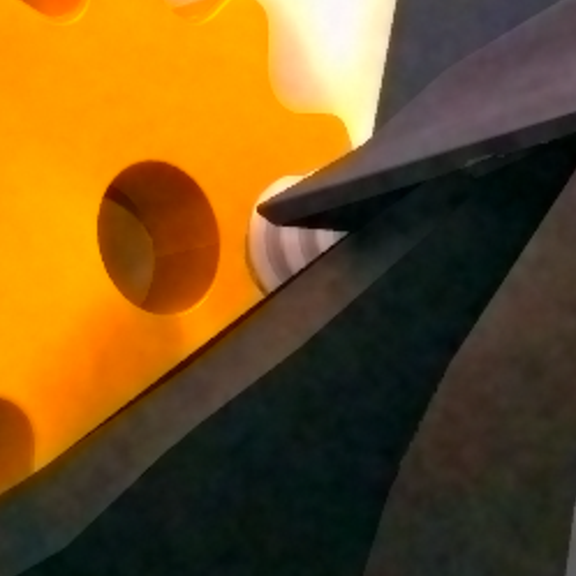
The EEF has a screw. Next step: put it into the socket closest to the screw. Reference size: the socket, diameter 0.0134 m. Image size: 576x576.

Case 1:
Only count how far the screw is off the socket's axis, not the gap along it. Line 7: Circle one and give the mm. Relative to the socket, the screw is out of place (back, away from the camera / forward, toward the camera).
Back, away from the camera, 3 mm
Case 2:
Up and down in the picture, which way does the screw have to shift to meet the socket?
Up
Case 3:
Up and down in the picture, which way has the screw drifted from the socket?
Down
